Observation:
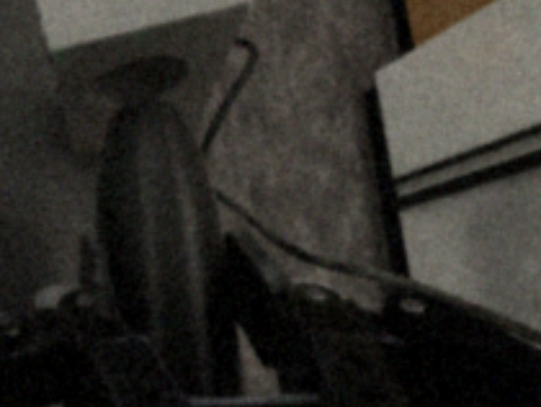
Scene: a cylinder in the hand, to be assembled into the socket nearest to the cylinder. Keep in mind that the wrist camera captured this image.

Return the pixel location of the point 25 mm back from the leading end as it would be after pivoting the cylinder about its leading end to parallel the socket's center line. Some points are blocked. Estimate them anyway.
(166, 184)
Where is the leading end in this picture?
(145, 115)
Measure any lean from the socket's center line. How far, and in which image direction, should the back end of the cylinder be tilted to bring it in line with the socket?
9° to the right
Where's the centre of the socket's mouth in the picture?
(136, 84)
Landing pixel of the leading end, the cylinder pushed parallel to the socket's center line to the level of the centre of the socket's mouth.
(136, 84)
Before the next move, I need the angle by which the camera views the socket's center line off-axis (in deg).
67
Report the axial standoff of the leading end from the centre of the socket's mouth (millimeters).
11.8
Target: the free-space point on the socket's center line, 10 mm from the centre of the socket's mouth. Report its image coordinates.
(144, 110)
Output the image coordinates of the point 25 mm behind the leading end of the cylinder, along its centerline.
(153, 184)
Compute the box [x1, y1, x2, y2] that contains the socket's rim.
[84, 56, 190, 108]
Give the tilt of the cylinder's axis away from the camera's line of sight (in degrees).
64
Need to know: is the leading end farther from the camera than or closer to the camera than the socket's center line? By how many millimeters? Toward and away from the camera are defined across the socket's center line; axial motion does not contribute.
Unclear from this view: probably between 2.0 mm closer and 8.0 mm farther. A closer look or another angle would help.
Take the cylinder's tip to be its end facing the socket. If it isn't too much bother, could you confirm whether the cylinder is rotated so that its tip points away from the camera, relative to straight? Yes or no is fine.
Yes
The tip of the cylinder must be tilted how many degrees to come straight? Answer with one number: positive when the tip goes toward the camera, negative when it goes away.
+6°
